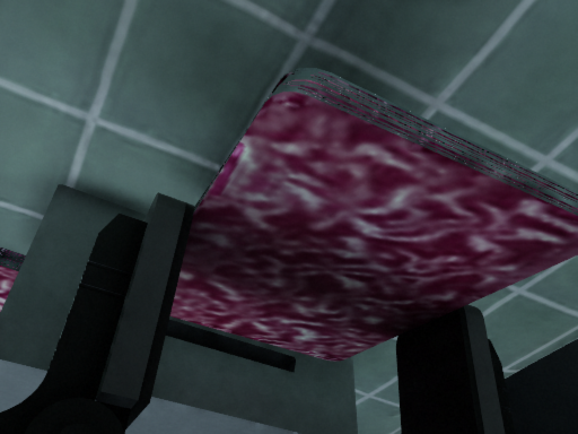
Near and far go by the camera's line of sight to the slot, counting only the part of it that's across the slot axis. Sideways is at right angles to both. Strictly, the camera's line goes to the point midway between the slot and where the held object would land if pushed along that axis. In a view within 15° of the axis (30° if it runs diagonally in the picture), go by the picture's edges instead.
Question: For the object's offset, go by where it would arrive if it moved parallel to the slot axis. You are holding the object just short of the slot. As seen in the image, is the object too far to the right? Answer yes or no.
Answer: Yes

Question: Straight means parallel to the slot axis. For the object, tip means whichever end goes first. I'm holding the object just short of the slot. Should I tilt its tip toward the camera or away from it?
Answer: Toward the camera.

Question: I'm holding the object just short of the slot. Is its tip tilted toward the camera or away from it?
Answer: Away from the camera.

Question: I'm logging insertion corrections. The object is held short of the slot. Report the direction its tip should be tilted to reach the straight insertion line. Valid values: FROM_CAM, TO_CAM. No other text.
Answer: TO_CAM

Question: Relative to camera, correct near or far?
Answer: Far

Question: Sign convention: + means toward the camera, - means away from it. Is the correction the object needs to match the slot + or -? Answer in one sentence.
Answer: The correction is -.

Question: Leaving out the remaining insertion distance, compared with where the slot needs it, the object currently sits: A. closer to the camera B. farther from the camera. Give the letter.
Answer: A
